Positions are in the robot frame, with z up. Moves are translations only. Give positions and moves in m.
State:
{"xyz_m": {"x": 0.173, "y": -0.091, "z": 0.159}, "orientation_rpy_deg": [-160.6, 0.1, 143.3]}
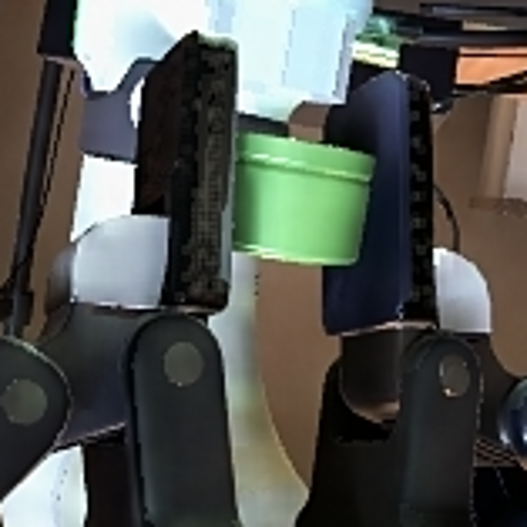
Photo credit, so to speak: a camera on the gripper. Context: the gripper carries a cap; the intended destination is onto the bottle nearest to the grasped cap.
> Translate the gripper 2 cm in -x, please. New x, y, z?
{"x": 0.153, "y": -0.091, "z": 0.159}
